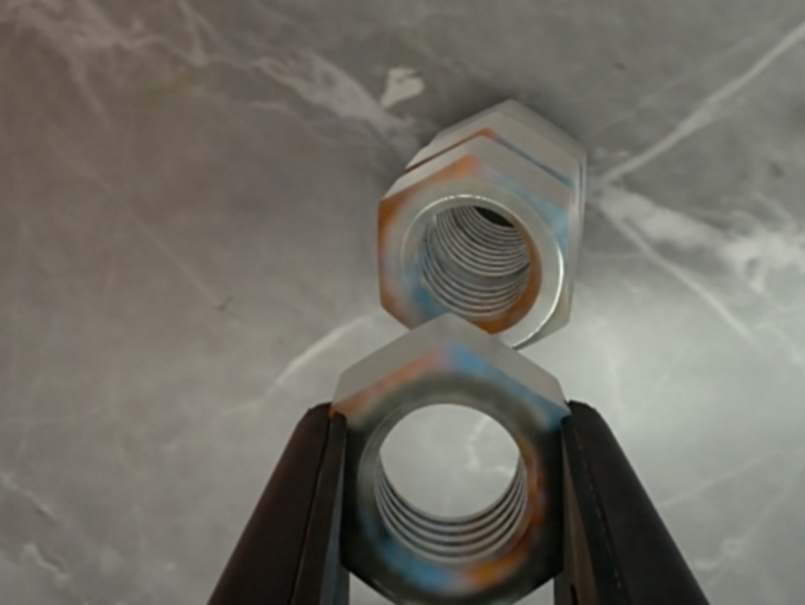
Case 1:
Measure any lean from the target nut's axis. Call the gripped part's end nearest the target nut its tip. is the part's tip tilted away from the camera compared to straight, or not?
yes
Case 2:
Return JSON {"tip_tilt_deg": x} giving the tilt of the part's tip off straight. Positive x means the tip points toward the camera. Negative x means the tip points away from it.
{"tip_tilt_deg": -14}
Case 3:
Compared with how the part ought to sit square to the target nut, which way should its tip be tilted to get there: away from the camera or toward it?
Toward it
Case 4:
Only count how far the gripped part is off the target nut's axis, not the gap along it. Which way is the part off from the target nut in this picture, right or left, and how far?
Right, 4.9 mm
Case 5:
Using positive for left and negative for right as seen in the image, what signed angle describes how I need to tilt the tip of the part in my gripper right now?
-8°
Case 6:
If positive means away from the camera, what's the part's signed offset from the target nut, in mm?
+11.4 mm
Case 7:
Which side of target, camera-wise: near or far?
Far.
